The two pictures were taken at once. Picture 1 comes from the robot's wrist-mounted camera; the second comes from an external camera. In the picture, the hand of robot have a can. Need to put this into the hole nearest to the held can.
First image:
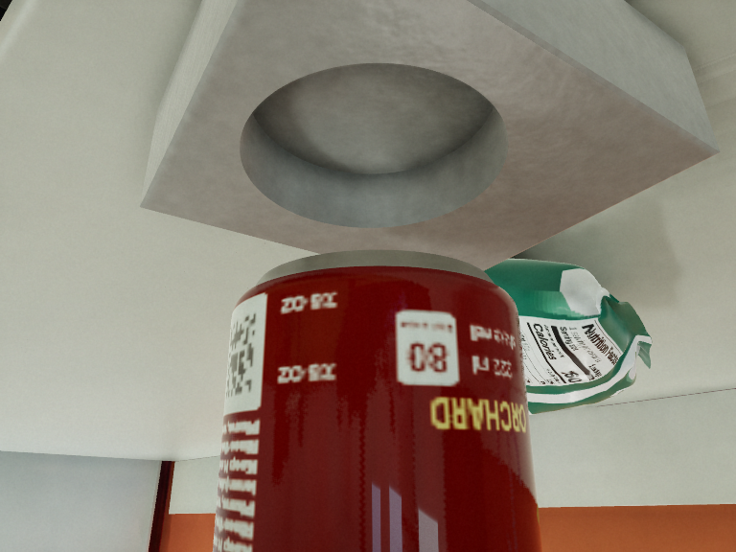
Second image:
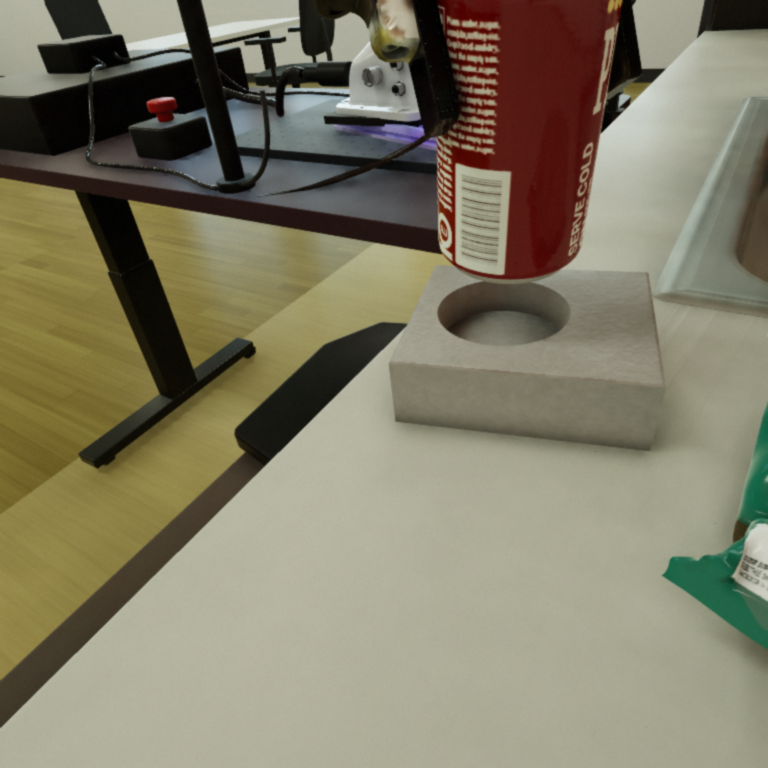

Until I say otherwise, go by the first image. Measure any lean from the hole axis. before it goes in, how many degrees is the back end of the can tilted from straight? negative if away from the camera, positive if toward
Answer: -5°
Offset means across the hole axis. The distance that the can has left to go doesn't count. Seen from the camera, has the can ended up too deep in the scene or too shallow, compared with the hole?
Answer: Too deep
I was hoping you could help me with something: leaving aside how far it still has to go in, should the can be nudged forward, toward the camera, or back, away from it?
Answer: forward
